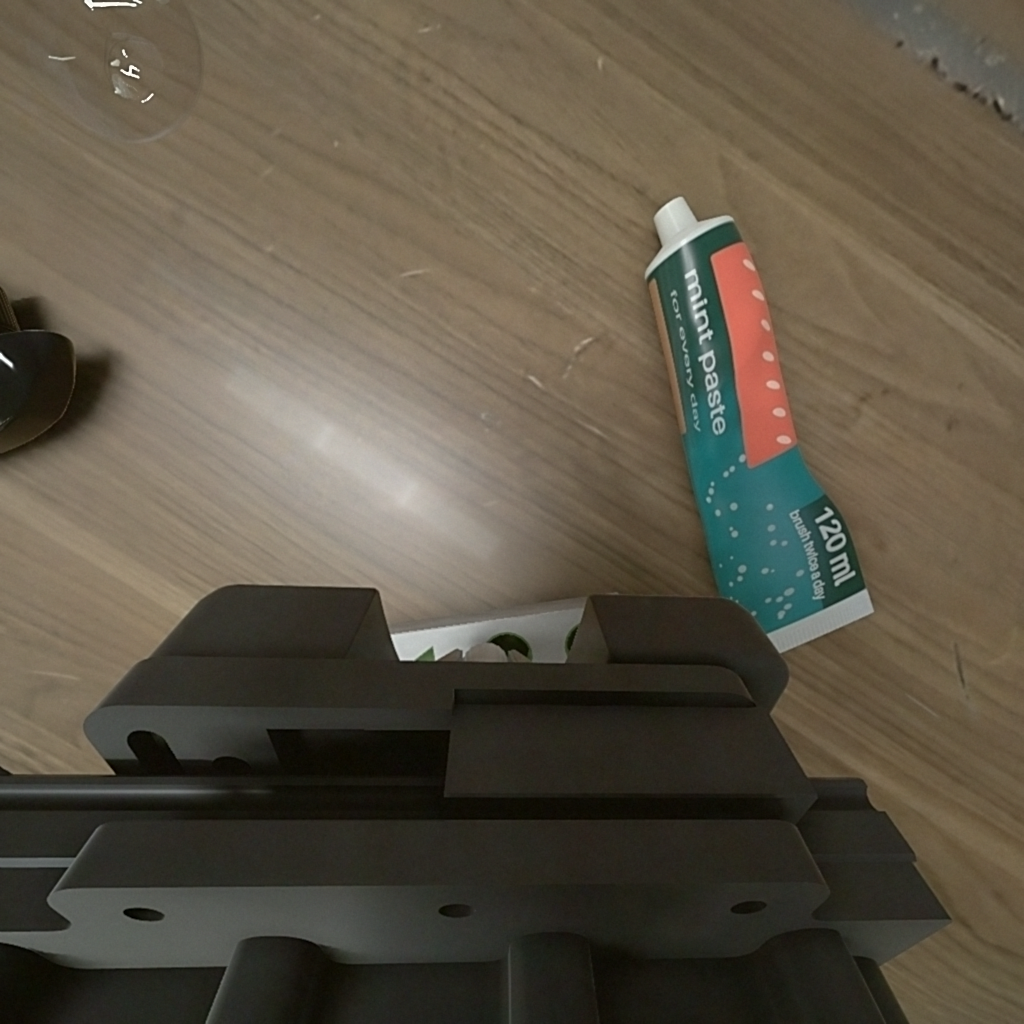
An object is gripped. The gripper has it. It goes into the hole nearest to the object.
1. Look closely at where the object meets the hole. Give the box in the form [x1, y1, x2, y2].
[410, 580, 570, 740]
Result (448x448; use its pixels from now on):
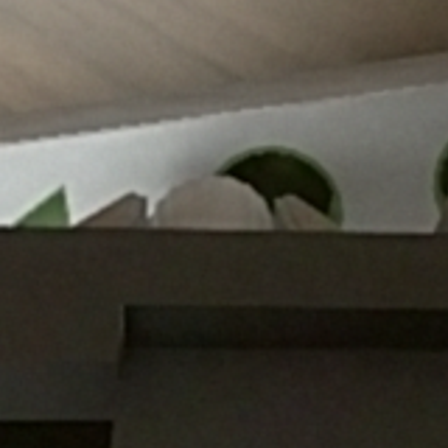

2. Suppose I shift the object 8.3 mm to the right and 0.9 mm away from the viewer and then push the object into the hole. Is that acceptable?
No. Tilt the object's tail end 5° to the left, pivoting on its leading end. Then make that move, and slide it straight in.

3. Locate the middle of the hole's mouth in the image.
(271, 215)

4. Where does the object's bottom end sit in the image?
(209, 238)

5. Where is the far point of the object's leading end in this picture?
(205, 300)

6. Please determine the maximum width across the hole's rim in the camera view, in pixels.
132

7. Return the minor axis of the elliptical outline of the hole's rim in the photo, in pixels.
125

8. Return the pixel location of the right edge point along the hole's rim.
(337, 219)

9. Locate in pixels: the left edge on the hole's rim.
(205, 211)

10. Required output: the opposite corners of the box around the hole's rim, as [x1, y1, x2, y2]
[205, 151, 336, 278]

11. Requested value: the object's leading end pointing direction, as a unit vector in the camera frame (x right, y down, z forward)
[-0.09, -0.11, 0.99]

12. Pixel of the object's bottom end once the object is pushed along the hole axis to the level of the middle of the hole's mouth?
(214, 205)
